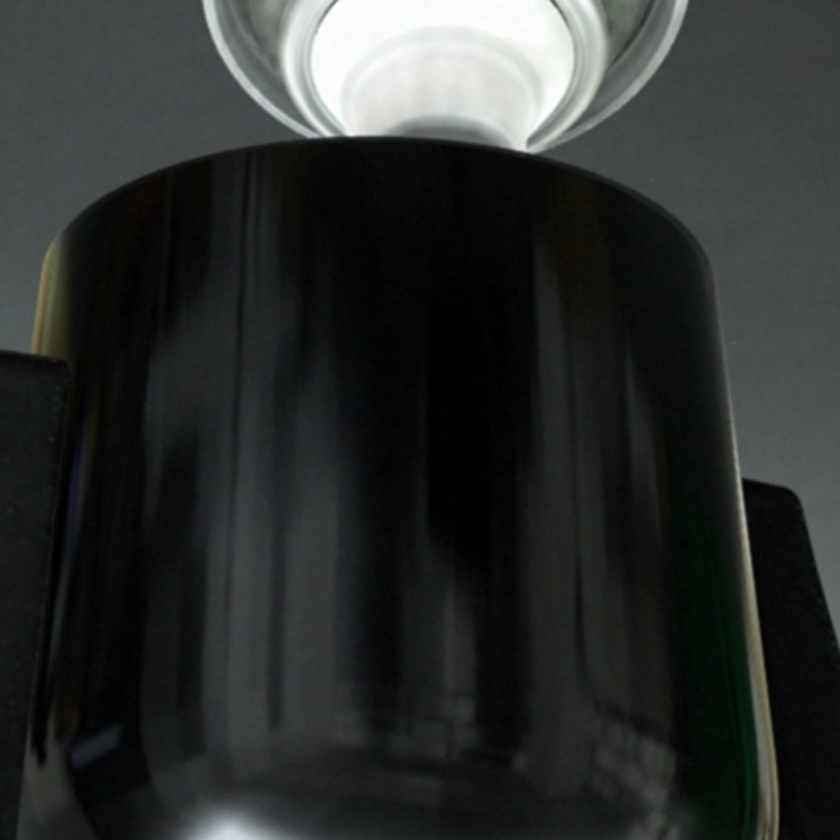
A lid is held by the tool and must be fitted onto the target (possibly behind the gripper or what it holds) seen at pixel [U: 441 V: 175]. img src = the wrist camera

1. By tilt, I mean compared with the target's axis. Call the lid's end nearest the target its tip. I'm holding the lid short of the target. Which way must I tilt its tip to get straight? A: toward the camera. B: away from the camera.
B

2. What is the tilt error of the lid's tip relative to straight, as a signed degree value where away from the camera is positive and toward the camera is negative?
-12°

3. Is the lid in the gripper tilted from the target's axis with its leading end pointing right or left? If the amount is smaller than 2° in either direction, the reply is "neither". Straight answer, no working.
neither

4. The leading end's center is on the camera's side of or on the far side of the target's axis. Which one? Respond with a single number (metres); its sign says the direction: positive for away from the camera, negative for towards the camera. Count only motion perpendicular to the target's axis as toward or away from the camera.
-0.0036

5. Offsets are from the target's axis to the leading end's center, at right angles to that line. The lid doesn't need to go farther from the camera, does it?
Yes, it does.
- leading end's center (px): x=373, y=313
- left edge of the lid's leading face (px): x=51, y=311
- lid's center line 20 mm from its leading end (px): x=370, y=561
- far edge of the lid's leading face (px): x=376, y=428
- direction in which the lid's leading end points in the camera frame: [0.04, -0.88, 0.48]
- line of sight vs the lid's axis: 65°
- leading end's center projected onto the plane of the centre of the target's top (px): x=380, y=146
